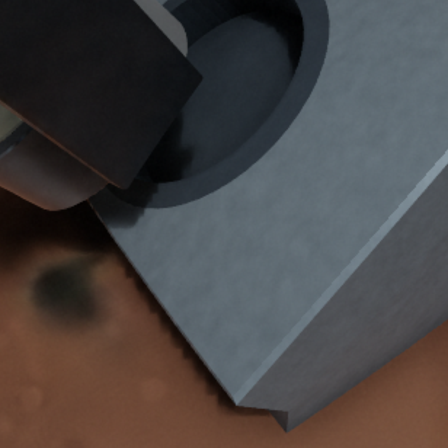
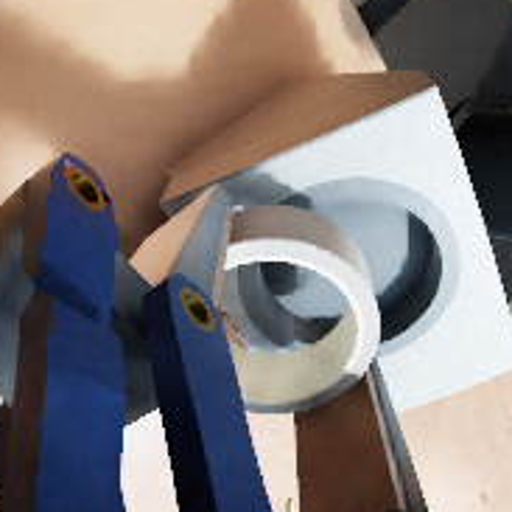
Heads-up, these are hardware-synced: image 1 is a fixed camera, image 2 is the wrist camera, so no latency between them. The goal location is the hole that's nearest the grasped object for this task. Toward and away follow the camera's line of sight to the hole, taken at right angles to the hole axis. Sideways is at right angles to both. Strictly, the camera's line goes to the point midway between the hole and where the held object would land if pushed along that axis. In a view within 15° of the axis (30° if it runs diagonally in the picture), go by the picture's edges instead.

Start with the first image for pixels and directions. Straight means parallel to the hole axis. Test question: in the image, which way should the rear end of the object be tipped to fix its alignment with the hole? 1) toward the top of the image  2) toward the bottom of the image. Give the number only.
2

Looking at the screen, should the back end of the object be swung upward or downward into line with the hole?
downward

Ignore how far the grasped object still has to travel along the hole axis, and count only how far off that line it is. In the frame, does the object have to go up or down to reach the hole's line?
It has to go up in the frame.

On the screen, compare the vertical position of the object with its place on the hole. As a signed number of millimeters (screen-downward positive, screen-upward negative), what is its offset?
+16.4 mm

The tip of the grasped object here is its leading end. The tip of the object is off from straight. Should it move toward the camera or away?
away

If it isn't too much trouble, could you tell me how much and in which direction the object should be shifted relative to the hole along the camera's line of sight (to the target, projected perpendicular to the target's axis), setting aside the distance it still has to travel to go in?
9.9 mm toward the camera

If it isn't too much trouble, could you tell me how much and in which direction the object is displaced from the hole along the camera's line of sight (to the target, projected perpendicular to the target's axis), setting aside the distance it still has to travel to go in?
9.9 mm away from the camera

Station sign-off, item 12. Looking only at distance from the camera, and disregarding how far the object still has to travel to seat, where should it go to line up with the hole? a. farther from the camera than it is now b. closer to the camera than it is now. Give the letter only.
b
